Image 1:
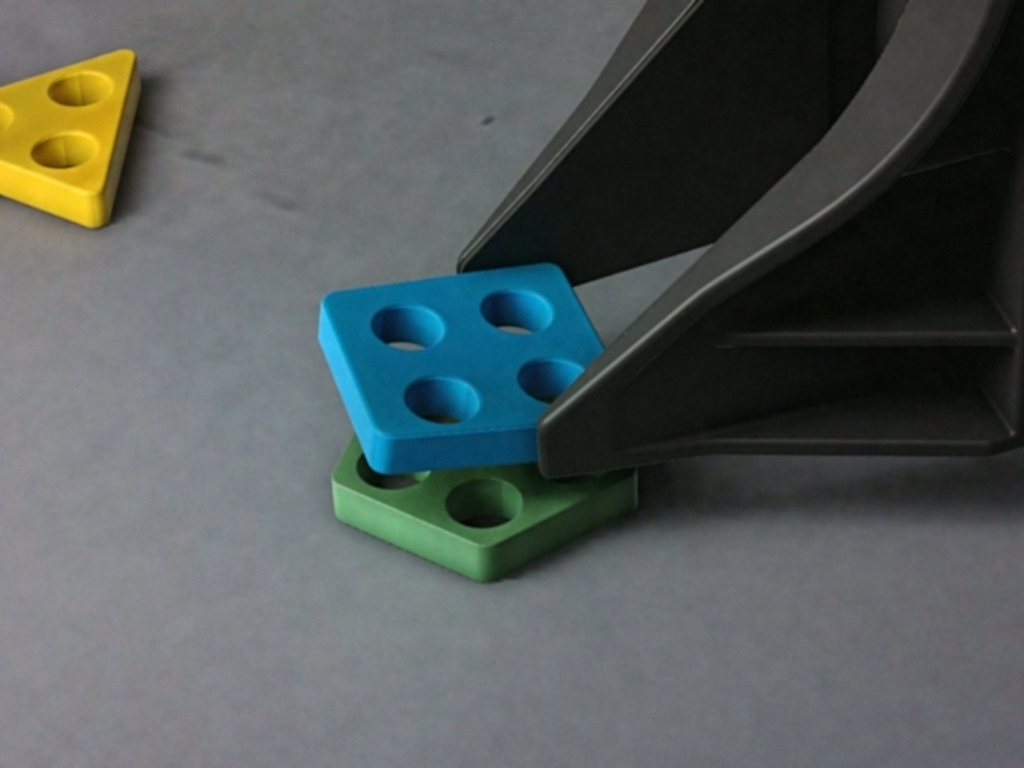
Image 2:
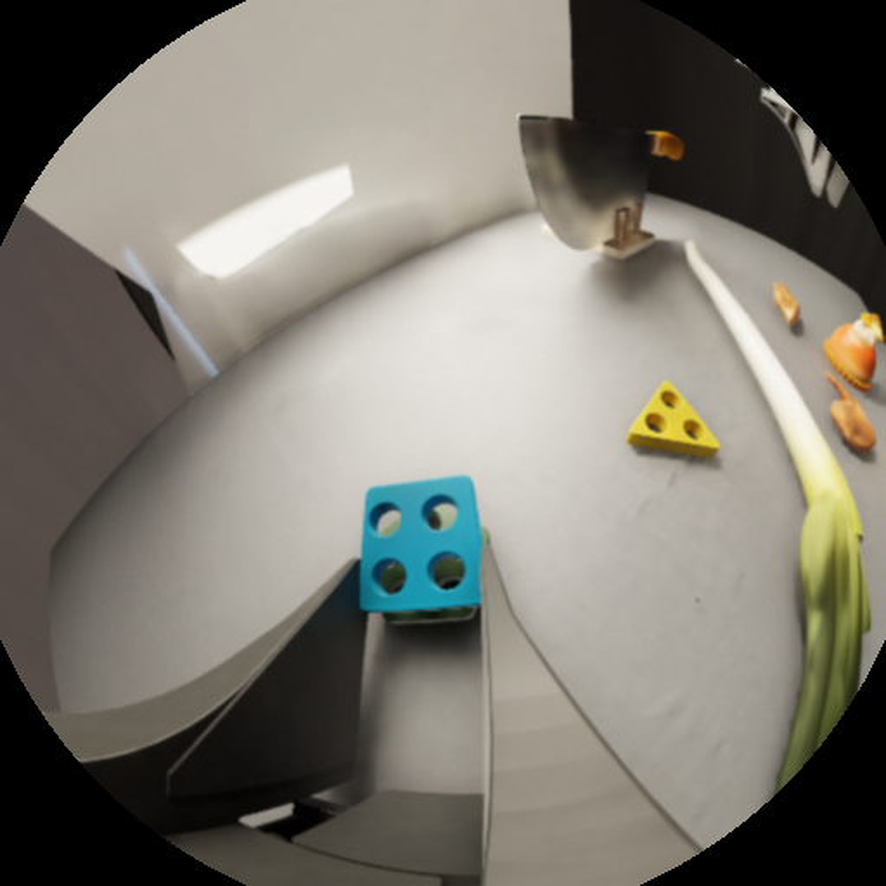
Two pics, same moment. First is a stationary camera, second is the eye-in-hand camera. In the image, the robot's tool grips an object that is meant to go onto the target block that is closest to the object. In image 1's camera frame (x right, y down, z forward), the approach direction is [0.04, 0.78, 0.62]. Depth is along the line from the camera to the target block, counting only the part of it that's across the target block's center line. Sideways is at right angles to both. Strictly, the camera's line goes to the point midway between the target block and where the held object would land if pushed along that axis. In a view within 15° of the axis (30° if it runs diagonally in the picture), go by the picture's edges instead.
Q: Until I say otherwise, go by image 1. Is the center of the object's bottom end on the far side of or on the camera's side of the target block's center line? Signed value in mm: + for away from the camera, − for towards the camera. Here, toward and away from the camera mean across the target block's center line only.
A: 1
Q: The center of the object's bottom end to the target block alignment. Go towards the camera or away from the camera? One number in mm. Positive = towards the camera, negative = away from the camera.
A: 1
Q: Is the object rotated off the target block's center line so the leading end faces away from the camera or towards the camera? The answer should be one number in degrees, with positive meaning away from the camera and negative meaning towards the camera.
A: 1
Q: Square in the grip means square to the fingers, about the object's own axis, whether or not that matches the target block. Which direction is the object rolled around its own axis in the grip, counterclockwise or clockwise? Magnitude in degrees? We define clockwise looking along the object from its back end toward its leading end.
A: 0 deg
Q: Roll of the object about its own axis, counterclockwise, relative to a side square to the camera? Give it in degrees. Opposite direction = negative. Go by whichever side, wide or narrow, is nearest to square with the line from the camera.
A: 22
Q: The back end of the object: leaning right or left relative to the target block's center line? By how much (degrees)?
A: right, 8 deg
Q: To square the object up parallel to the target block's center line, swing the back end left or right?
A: left
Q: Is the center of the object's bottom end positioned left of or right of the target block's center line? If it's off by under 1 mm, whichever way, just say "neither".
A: left
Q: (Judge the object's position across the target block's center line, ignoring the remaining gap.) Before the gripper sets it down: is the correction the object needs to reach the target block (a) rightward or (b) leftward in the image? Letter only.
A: a
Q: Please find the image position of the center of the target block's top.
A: (484, 444)
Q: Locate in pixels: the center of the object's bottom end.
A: (469, 390)
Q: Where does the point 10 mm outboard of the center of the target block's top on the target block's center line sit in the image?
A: (481, 399)
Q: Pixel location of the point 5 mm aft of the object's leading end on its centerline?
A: (472, 367)
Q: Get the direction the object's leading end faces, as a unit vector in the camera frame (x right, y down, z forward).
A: [-0.11, 0.77, 0.63]
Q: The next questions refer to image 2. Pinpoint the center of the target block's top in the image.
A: (425, 561)
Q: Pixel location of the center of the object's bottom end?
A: (423, 547)
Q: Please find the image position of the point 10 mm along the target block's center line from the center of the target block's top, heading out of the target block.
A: (419, 553)
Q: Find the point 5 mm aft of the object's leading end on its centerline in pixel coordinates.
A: (419, 544)
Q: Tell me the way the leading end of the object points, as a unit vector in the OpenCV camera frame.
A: [0.21, 0.48, 0.85]
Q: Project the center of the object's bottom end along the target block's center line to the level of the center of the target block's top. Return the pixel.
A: (429, 557)
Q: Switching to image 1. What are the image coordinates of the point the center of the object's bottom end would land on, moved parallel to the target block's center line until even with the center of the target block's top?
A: (472, 440)
